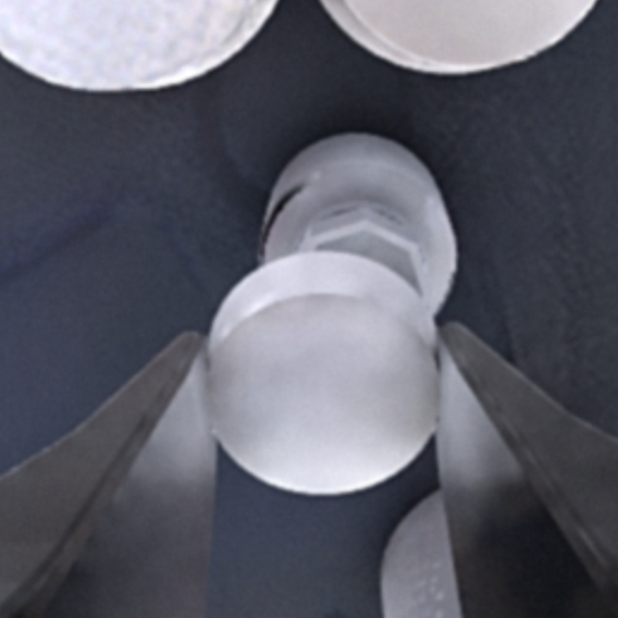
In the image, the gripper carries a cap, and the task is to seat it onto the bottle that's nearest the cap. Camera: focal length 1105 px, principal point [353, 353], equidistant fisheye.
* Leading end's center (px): [323, 349]
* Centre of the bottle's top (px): [359, 291]
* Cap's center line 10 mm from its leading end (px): [324, 395]
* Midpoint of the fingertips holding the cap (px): [312, 353]
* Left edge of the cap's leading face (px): [209, 355]
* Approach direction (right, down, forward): [-0.02, -0.39, 0.92]
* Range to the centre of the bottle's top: 16.4 cm
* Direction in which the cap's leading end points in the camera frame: [-0.03, -0.51, 0.86]
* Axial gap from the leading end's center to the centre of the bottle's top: 34.4 mm
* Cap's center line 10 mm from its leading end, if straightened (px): [323, 384]
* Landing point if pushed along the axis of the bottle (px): [324, 260]
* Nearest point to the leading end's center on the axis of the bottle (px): [368, 387]

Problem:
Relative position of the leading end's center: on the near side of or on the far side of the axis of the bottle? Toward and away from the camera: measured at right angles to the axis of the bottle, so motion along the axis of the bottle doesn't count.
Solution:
Near side

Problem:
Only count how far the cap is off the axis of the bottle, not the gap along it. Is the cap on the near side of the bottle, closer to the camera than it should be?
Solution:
Yes

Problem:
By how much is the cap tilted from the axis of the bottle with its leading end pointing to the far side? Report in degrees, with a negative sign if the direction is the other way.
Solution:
-8

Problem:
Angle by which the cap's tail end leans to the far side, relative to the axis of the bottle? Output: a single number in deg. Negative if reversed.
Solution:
8

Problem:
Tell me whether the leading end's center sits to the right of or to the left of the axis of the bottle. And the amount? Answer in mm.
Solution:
Left, 5.1 mm
